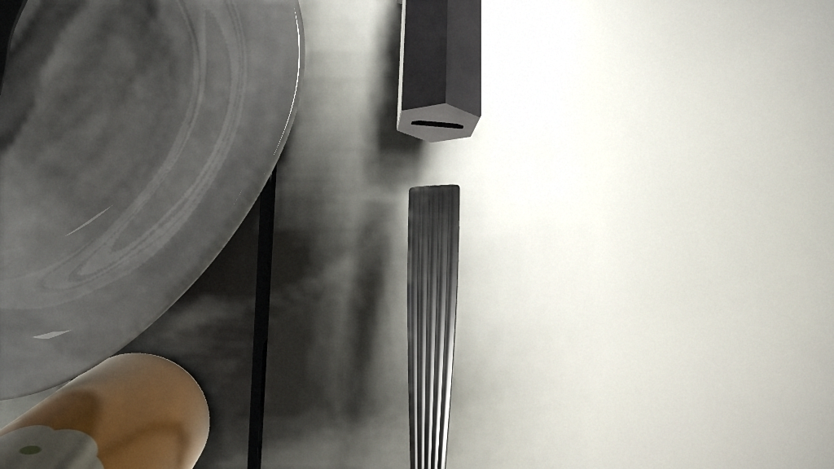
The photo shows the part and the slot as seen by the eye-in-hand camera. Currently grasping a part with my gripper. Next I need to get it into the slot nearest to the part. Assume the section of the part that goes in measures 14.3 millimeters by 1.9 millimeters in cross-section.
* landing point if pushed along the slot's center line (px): (436, 114)
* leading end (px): (434, 185)
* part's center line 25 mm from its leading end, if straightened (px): (432, 274)
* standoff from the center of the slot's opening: 21.7 mm
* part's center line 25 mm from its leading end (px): (432, 273)

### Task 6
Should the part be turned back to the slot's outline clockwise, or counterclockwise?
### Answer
clockwise

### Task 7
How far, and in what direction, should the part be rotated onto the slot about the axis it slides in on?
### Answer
19 degrees clockwise

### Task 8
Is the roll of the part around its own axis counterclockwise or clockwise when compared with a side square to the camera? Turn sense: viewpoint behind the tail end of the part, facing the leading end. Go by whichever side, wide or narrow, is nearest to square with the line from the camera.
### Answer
counterclockwise

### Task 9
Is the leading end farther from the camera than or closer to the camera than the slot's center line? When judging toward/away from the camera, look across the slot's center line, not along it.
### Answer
closer

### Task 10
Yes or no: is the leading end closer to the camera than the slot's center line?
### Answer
yes

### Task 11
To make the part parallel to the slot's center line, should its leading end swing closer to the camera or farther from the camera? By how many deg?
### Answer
2 degrees closer
